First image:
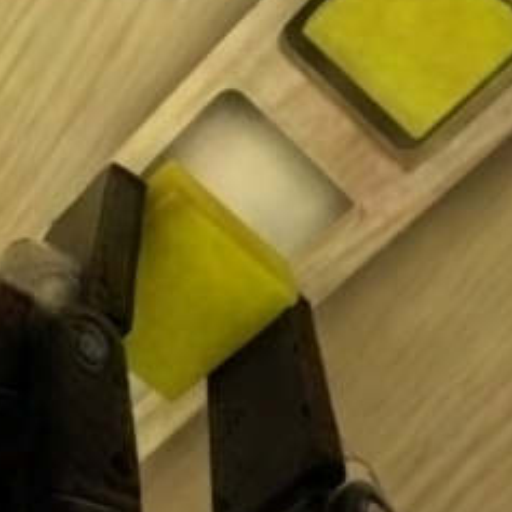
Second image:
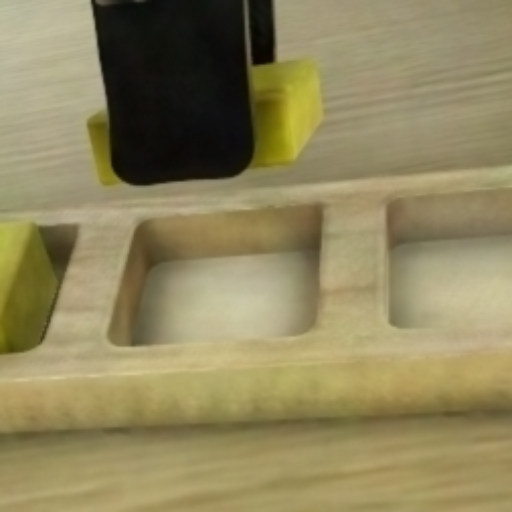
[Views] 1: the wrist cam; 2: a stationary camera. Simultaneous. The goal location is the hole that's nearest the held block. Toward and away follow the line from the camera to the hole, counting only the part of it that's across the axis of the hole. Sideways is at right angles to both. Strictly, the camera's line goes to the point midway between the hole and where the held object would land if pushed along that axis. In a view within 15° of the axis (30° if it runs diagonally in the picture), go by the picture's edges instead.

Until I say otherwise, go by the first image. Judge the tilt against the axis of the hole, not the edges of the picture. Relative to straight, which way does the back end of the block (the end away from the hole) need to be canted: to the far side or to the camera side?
Camera side
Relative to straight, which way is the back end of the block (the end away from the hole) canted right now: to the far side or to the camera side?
Far side
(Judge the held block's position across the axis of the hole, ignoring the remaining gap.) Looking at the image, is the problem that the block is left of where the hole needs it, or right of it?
It's left of it.
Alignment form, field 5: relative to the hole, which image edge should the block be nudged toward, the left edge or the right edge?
Right edge
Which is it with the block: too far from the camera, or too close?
Too far from the camera, 4 mm.
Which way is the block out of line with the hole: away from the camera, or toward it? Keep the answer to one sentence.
It is out of line away from the camera.
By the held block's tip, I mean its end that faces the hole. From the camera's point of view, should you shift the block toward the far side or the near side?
The near side
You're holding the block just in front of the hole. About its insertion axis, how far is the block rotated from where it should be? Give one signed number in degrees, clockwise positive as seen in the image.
+4.1°
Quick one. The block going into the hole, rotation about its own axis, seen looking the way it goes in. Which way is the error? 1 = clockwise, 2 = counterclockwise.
1
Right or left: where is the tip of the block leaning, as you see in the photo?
left
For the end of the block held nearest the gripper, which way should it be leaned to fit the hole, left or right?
left
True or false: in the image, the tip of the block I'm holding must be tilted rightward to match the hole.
True
